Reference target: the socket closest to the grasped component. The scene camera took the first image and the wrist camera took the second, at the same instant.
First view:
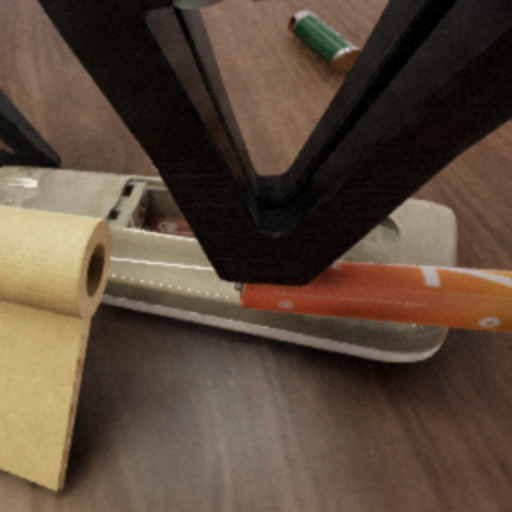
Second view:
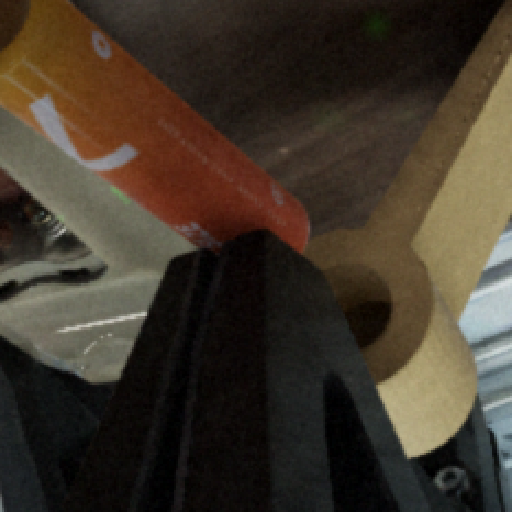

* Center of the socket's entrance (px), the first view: [95, 270]
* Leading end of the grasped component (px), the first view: [235, 281]
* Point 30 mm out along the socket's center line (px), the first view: [248, 297]
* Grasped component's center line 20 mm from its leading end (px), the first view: [360, 290]
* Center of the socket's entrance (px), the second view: [345, 307]
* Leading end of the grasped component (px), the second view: [275, 244]
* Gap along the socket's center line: 27.4 mm
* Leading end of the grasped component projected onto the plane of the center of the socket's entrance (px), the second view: [347, 335]
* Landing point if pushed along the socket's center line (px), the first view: [94, 257]
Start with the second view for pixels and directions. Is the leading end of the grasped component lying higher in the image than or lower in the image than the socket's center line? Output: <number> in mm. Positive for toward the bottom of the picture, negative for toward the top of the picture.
+3.7
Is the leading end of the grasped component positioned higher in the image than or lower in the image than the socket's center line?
Lower
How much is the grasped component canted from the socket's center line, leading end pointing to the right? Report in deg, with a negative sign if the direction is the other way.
+11.6
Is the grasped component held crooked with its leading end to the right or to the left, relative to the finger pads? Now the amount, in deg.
1.2° right
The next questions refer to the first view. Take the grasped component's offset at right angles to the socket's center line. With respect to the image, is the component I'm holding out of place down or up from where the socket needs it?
up
